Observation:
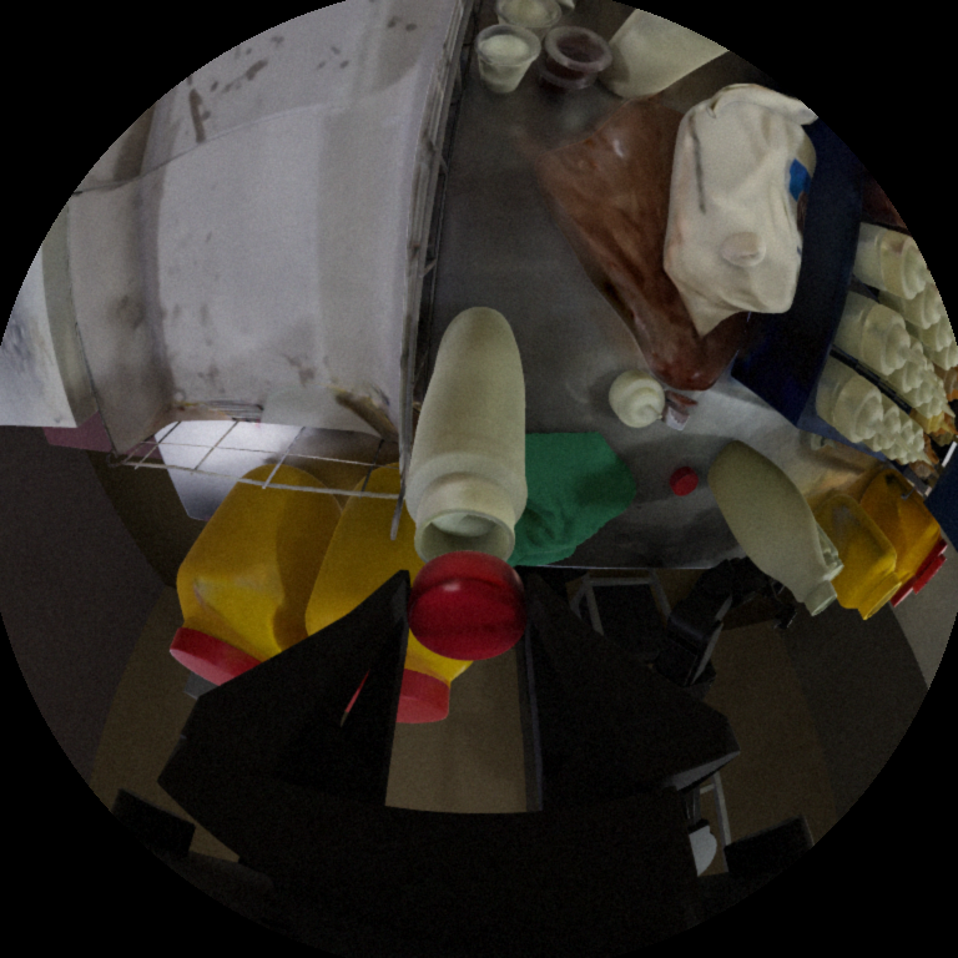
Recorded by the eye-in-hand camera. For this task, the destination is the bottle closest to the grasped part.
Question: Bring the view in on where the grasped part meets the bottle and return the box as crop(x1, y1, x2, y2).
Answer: crop(370, 440, 600, 670)
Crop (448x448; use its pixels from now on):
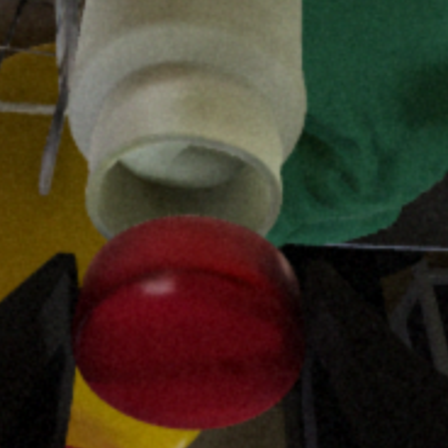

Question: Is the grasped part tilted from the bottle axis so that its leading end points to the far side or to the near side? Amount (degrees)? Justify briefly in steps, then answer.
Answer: If it were straight, the grasped part would be seen about 57° from end-on
It's seen about 40° from end-on
Its back end leans 57 - 40 = 17° to the near side, so its leading end points to the far side
Final answer: 17° to the far side

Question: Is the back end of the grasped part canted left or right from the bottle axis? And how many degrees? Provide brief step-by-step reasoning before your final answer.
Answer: Leading end at (190, 305)
10 mm back along its center line: (188, 344)
If it were straight, that would be at (189, 355)
The difference has a component of 1.3 px left
At about 6.12 px/mm, that's 1.3 / 6.12 = 0.2 mm
Its back end leans asin(0.2 / 10) = 1° that way, so its leading end points right
Final answer: 1° left

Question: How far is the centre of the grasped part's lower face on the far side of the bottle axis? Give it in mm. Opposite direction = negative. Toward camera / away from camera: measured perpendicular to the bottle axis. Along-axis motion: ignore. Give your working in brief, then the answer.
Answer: Leading end at (190, 305), bottle at (183, 207)
Gap along the axis ≈ 9.2 mm
Pushed straight on, it lands at (191, 264)
Its miss has a component of 56.2 px to the far side
Scale that way ≈ 3.54 px/mm
Offset = 56.2 / 3.54 = 15.9 mm
Final answer: +15.9

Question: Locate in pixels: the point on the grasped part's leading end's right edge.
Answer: (300, 308)

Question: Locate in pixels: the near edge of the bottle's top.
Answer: (184, 134)

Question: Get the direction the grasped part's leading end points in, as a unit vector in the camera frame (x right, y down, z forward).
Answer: [0.00, -0.35, 0.94]

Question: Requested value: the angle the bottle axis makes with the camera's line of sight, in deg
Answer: 49

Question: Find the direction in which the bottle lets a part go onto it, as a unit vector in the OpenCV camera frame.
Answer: [-0.01, -0.61, 0.79]

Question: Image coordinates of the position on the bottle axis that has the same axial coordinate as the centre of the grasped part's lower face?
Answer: (181, 251)
